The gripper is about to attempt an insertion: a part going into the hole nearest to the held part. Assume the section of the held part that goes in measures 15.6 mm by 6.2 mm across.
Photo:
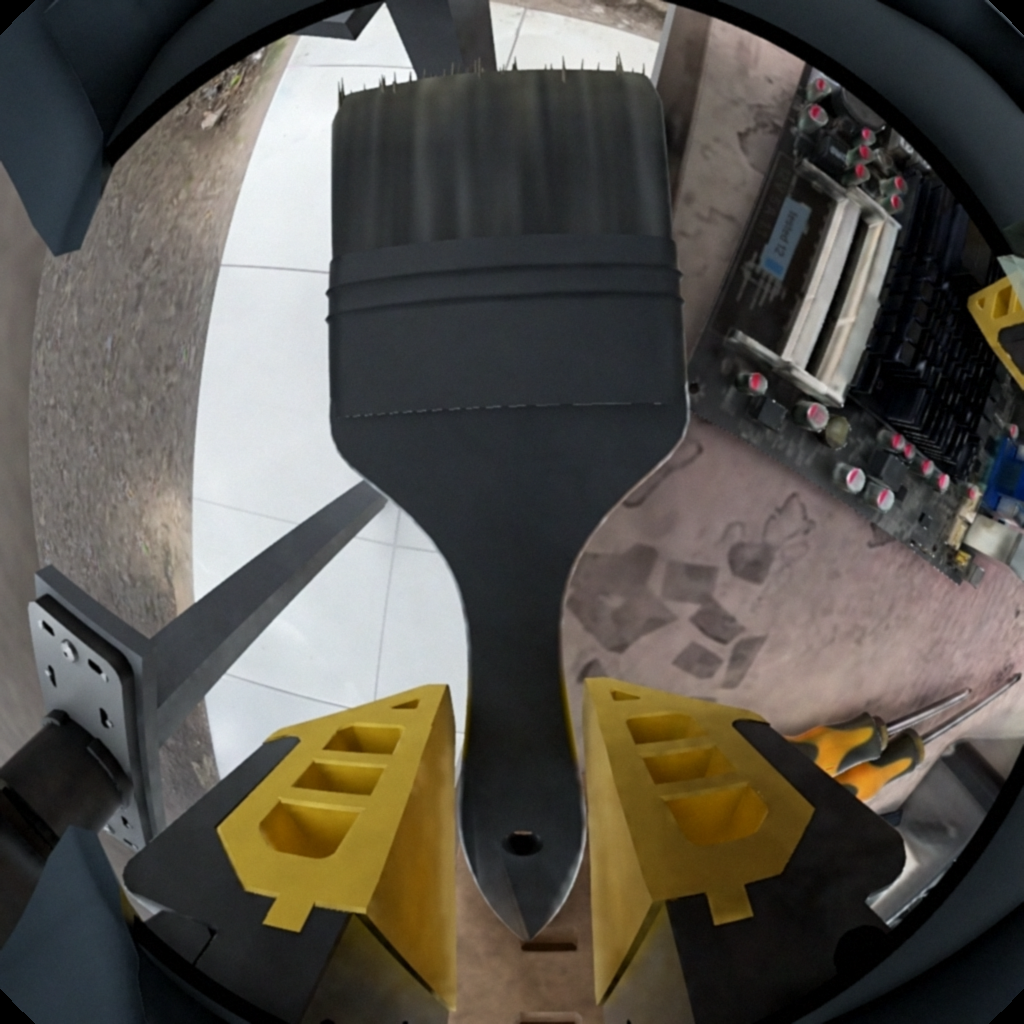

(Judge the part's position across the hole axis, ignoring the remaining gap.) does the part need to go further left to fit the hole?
no
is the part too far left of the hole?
yes
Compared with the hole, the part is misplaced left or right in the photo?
Left
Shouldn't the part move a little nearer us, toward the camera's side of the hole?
No
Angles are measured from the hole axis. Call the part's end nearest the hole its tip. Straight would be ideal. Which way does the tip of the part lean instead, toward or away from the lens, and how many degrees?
Toward the lens, 7°
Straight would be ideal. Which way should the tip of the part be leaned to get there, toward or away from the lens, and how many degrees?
Away from the lens, 7°
